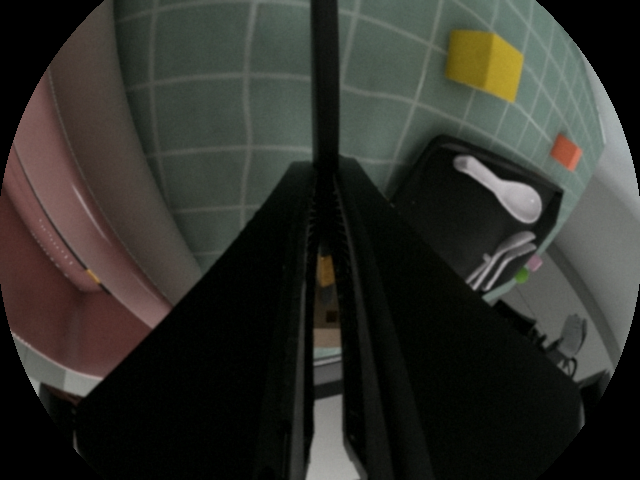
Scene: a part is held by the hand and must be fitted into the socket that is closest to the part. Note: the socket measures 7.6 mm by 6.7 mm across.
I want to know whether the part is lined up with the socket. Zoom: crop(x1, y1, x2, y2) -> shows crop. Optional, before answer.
crop(270, 250, 370, 350)
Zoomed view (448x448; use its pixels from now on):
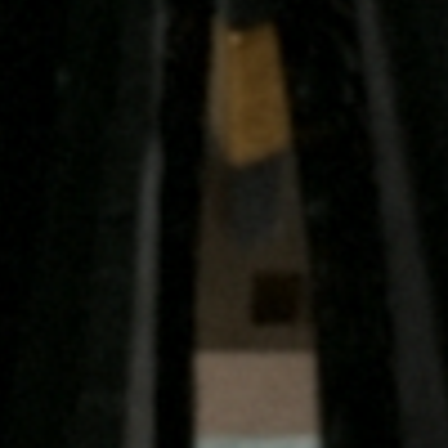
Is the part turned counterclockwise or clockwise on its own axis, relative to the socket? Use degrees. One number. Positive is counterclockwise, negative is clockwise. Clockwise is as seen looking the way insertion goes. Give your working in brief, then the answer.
Across its leading end, its midline runs from [221, 230] to [270, 213]
Matched to the socket, that would run from [219, 222] to [272, 222]
So it's rolled about 22° counterclockwise
=> 22
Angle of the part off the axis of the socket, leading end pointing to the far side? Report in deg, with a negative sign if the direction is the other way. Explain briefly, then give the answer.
If it were straight, the part would be seen about 30° from end-on
It's seen about 28° from end-on
Its tail end leans 30 - 28 = 2° to the near side, so its leading end points to the far side
=> 2
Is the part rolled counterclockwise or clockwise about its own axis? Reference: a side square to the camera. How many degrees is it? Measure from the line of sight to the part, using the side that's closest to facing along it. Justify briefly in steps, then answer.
Across its leading end, its midline runs from [221, 230] to [270, 213]
Square to the camera, that would run from [219, 221] to [272, 222]
So it's rolled about 23° counterclockwise
=> 23° counterclockwise
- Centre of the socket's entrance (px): [276, 298]
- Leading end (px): [246, 222]
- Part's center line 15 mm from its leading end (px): [246, 146]
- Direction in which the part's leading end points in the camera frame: [0.01, 0.69, 0.73]
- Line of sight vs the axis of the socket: 25°
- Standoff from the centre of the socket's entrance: 18.5 mm
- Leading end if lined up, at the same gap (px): [282, 224]
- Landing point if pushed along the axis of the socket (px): [244, 296]
